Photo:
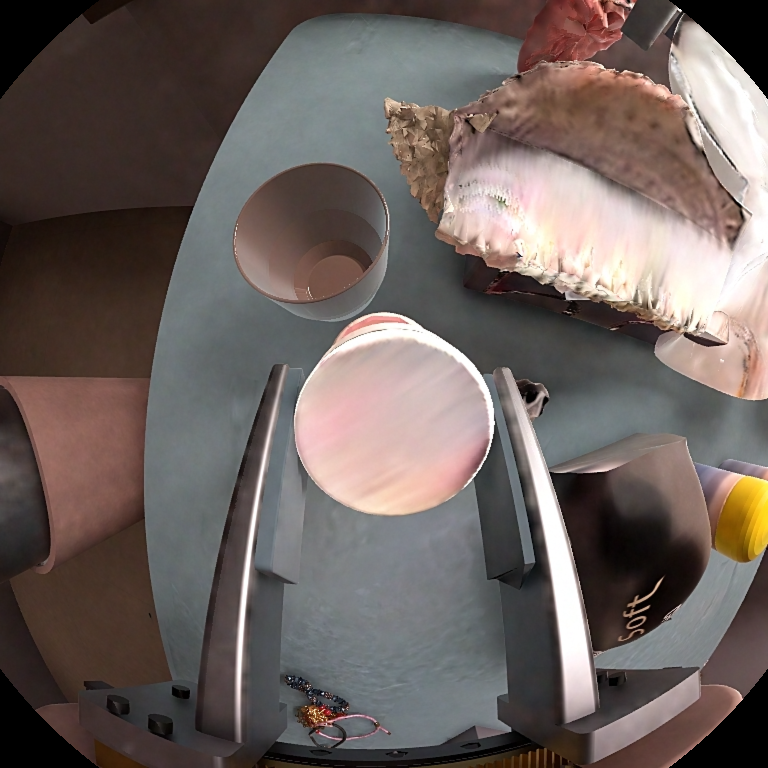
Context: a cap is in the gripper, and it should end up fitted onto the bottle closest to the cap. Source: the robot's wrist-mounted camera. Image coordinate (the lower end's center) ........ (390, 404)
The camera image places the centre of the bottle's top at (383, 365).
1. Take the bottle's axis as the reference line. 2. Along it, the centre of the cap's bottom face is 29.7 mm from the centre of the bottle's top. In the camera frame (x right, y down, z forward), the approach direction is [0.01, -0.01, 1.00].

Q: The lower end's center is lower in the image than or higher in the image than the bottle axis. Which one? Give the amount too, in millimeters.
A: lower, 11.2 mm
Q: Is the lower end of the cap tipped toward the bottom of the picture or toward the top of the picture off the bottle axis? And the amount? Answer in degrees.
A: up, 16 degrees
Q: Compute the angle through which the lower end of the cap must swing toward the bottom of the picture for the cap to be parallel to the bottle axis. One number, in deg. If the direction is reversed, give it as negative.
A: +16
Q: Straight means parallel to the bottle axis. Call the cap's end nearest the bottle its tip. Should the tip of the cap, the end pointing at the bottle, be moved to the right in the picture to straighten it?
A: Yes
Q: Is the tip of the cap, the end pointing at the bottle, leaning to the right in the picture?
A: No
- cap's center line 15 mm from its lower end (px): (394, 428)
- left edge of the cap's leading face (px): (309, 405)
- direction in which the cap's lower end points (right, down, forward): [-0.04, -0.27, 0.96]
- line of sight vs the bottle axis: 3 degrees
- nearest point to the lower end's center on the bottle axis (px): (381, 359)
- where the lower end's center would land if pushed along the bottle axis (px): (389, 398)
